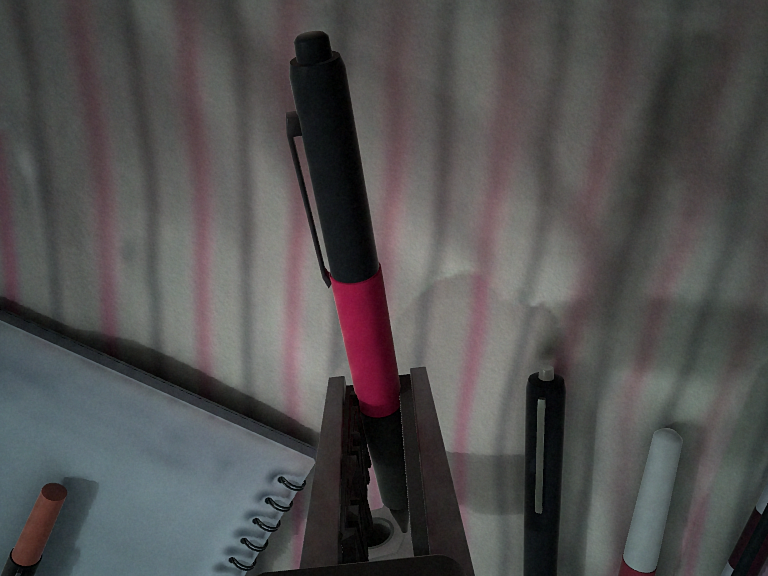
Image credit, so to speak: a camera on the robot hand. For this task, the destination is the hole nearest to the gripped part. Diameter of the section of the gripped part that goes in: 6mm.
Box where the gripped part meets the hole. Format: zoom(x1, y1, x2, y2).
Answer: zoom(330, 406, 500, 576)
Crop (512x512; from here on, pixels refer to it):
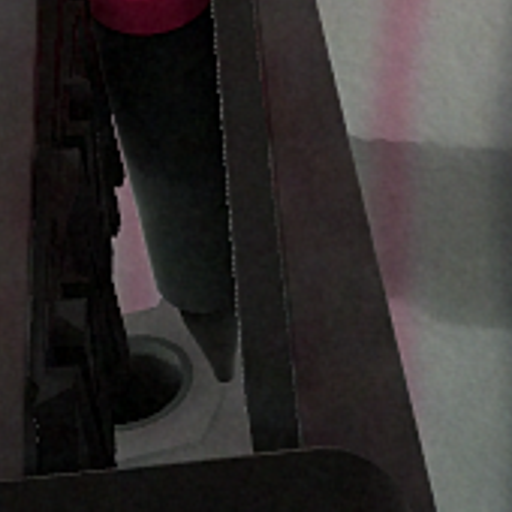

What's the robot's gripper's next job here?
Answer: Tilt the gripped part's tail end 16 degrees away from the viewer, pivoting on its leading end. Move the gripped part 9.3 mm to the left and 2.8 mm away from the viewer. Then push it straight in.

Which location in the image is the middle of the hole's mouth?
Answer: (126, 382)

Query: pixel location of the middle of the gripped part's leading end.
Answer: (224, 373)

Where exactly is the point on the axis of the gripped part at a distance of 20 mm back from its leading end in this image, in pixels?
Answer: (199, 242)

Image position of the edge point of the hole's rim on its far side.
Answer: (120, 343)

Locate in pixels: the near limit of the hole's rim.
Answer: (134, 422)

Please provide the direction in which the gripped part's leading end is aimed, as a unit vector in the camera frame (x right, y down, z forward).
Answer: [0.13, 0.80, 0.58]

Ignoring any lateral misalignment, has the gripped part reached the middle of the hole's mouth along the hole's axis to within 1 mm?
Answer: Yes

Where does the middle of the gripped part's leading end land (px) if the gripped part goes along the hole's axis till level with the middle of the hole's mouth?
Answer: (225, 378)
